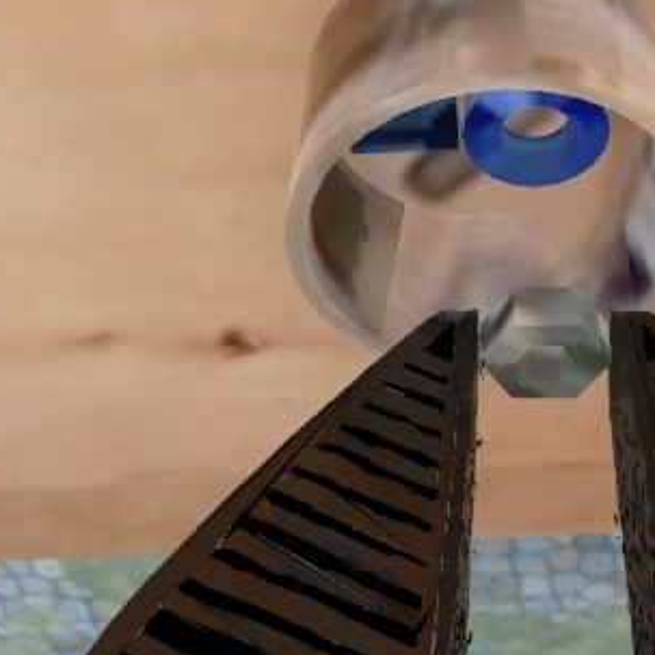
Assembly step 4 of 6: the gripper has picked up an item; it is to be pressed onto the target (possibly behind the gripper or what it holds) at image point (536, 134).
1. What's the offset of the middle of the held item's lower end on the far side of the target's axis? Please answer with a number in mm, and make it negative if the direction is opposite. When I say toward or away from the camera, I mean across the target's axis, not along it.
9
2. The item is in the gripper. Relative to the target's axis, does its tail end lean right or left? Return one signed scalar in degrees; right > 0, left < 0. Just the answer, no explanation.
-1
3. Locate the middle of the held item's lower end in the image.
(544, 324)
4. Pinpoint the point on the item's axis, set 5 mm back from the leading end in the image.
(545, 363)
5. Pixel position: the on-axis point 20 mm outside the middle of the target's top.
(544, 271)
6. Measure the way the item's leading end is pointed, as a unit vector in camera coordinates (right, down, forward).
[0.00, -0.66, 0.75]
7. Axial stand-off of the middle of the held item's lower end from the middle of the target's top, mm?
19 mm
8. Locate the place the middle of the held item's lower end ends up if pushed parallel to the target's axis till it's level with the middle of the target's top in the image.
(536, 194)
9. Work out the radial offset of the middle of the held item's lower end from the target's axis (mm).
9 mm
